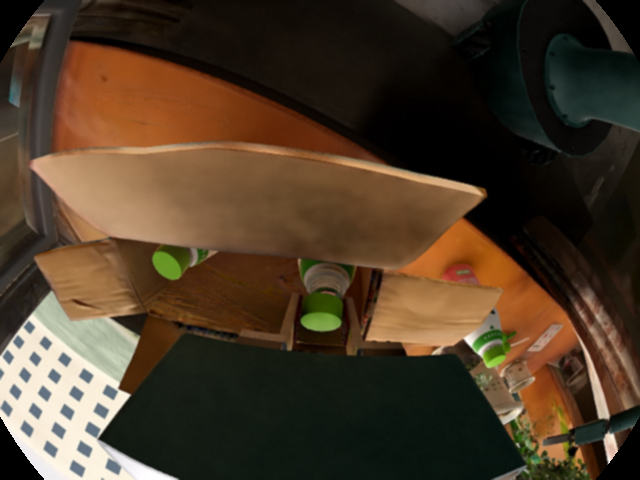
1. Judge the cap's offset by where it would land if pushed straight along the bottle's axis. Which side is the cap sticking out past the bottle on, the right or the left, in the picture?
left
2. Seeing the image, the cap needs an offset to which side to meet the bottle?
The right
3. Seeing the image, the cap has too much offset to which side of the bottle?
The left
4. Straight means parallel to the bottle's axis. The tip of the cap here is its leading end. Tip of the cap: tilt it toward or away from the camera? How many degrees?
Away, 11°
